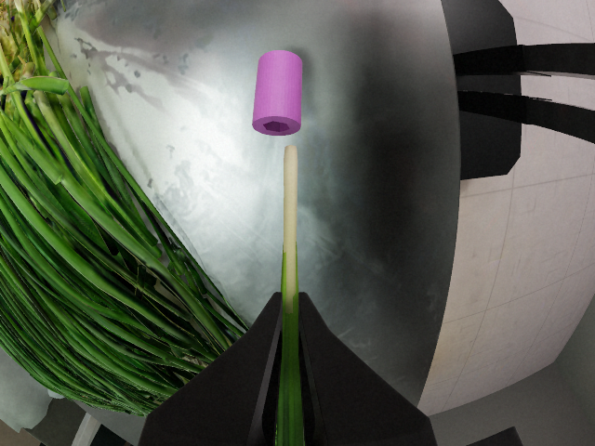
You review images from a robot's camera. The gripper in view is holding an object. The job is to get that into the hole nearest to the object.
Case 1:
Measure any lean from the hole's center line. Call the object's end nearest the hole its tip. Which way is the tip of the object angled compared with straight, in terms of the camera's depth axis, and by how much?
Away from the camera, 8°

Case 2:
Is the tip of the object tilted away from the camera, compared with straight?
Yes

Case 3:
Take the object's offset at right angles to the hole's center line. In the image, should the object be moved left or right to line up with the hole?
Left

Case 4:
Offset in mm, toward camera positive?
-9.7 mm

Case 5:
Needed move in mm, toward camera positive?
9.7 mm
